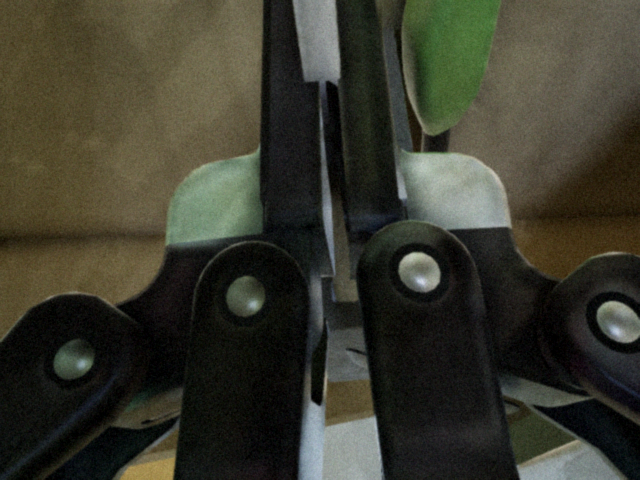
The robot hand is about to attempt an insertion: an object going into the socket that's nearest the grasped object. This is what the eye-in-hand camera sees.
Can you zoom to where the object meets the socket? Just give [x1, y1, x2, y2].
[280, 200, 450, 370]
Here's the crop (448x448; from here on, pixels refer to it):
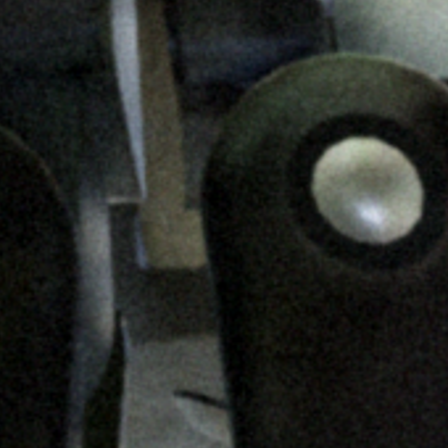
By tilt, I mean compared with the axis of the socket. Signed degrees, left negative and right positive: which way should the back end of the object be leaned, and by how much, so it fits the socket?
-2°
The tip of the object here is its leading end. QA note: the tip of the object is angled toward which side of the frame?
Left
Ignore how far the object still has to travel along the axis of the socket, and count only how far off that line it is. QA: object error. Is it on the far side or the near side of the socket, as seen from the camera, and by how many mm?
Near side, 3 mm
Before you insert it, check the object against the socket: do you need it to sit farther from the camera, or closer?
Farther
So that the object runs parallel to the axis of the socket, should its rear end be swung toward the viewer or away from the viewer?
Toward
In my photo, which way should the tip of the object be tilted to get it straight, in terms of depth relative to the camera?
Away from the camera
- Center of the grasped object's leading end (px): (177, 260)
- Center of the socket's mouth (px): (185, 234)
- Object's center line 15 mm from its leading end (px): (165, 150)
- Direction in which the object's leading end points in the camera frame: [0.09, 0.59, 0.80]
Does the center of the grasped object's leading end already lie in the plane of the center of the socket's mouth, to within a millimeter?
No
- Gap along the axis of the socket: 3 mm
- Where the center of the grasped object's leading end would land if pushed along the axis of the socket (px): (180, 275)
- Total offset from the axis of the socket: 4 mm
